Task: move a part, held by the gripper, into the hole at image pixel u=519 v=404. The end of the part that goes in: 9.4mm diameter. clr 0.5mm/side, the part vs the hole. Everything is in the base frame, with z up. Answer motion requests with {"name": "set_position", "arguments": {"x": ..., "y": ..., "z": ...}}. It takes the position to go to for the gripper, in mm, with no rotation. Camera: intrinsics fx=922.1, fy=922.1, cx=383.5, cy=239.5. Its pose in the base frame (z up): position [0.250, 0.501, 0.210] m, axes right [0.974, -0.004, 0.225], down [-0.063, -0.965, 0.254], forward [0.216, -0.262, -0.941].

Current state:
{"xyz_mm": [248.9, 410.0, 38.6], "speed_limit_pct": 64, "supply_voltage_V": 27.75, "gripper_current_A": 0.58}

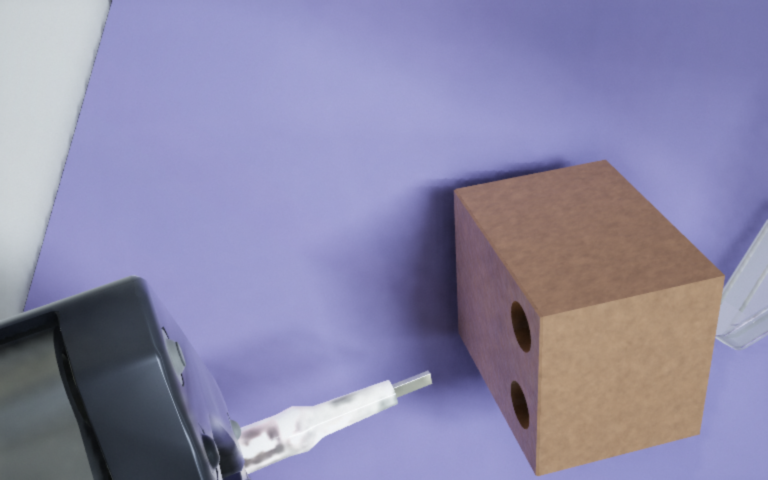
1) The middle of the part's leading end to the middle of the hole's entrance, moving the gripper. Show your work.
Now at [248.9, 410.0, 38.6]
Move by [18.0, -6.2, 4.5]
x: 248.9 + 18.0 = 266.9
y: 410.0 - 6.2 = 403.8
z: 38.6 + 4.5 = 43.1
Answer: {"name": "set_position", "arguments": {"x": 266.9, "y": 403.8, "z": 43.1}}
